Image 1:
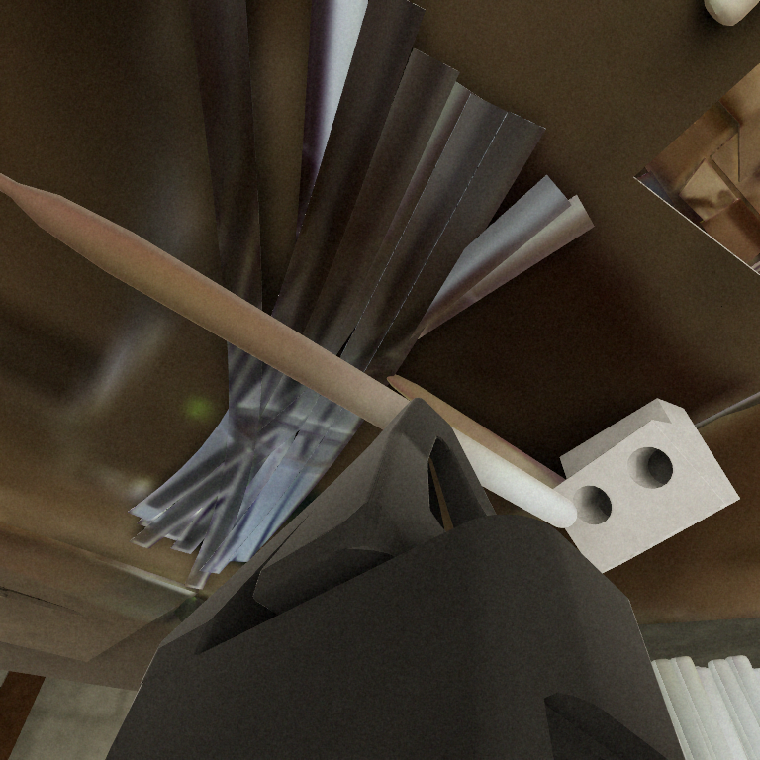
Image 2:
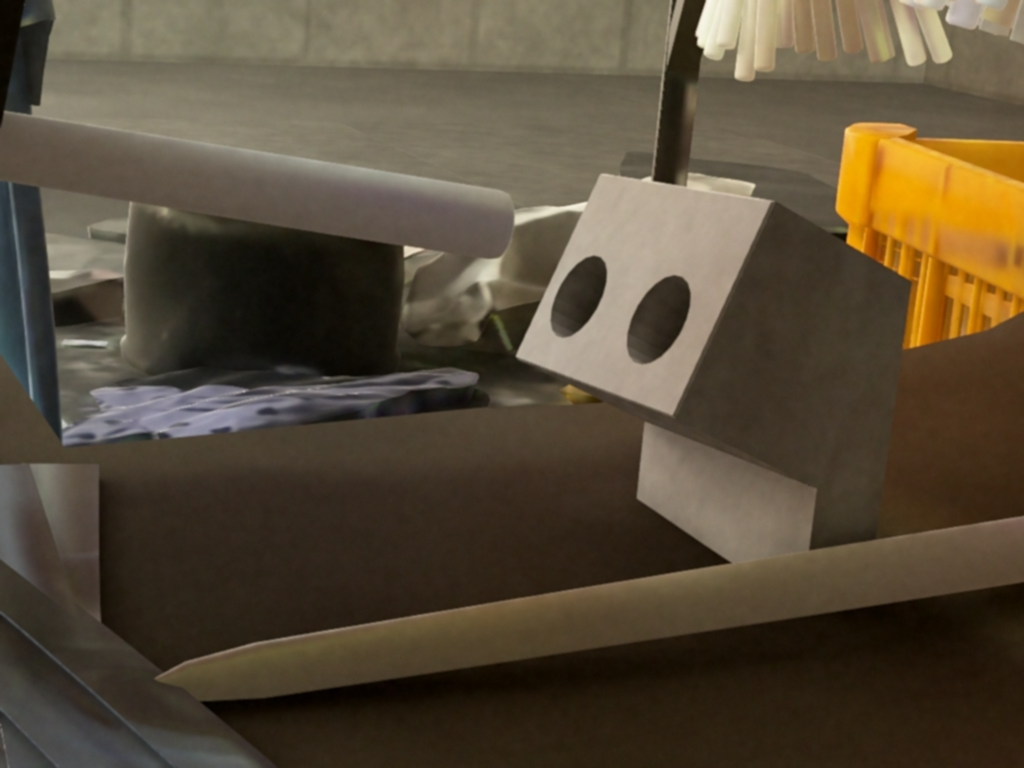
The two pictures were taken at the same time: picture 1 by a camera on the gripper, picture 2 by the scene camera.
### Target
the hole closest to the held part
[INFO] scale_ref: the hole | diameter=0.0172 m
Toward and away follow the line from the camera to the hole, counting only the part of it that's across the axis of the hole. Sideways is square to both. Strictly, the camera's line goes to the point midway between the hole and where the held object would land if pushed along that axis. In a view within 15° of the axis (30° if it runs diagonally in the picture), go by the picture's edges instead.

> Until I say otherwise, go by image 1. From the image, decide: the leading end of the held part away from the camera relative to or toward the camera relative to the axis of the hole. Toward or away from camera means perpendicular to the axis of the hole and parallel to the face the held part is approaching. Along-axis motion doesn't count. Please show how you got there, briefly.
Image 1: leading end at [564, 514], hole at [591, 504]
Image 2: leading end at [506, 226], hole at [658, 319]
Let g be the gap along the axis, d the offset away from image 1's camera, and s the offset downward in image 1
s ≈ 1.6 mm
In image 1 it looks 10.8 mm out along the axis: 0.37 g + 0.93 d - 0.01 s = 10.8
In image 2 it looks 29.8 mm out along the axis: 0.86 g - 0.5 d - 0.12 s = 29.8
Solving: g = 33.8 mm, d = -1.8 mm
Final answer: Toward
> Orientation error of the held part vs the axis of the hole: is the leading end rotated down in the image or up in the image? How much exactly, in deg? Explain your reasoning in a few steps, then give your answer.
Leading end at [564, 514]
50 mm back along its center line: [497, 474]
If it were straight, that would be at [498, 527]
The difference has a component of 52.5 px up in the image
At about 3.18 px/mm, that's 52.5 / 3.18 = 16.5 mm
Its tail end leans asin(16.5 / 50) = 19° that way, so its leading end points down in the image
Final answer: Down, 19°
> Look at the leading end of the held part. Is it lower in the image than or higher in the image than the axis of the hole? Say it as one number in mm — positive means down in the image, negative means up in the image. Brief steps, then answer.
Leading end at [564, 514], hole at [591, 504]
Gap along the axis ≈ 34.0 mm
Pushed straight in, it lands at [596, 507]
Its miss has a component of 3.8 px down in the image
Scale that way ≈ 2.37 px/mm
Offset = 3.8 / 2.37 = 1.6 mm
Final answer: 1.6
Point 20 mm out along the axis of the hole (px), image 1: [573, 508]
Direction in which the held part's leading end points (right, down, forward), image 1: [0.68, 0.43, 0.59]
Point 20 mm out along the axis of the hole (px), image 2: [569, 273]
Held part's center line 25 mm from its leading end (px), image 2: [363, 203]
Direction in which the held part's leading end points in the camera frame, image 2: [0.94, 0.13, 0.30]
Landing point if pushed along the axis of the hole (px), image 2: [659, 308]
